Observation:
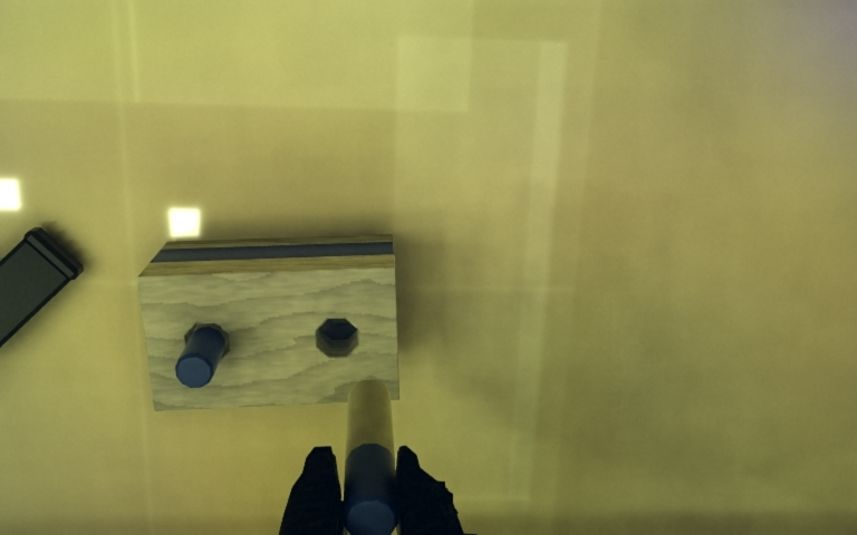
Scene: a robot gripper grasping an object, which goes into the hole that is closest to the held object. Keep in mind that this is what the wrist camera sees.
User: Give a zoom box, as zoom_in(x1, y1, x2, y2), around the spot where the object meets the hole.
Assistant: zoom_in(180, 245, 470, 535)
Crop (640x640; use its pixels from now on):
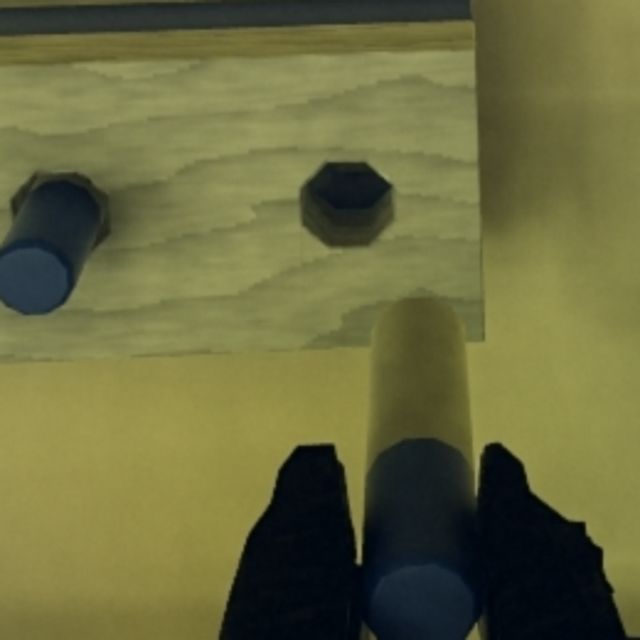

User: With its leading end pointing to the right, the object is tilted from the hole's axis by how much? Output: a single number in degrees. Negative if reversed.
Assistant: -0.3

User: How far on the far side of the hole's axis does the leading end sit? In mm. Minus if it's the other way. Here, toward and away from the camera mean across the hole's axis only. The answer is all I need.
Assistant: -3

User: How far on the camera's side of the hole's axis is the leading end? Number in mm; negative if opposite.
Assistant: 3

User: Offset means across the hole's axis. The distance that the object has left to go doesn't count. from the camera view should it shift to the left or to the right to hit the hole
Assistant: to the left

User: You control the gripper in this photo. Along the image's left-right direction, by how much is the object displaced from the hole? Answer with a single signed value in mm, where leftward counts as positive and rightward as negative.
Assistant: -8 mm
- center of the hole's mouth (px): [348, 205]
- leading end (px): [418, 338]
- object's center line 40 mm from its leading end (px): [421, 579]
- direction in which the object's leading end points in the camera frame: [-0.07, -0.29, 0.95]
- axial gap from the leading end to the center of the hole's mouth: 38 mm
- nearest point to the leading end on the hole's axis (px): [332, 360]
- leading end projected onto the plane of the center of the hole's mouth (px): [419, 187]
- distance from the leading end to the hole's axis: 8 mm
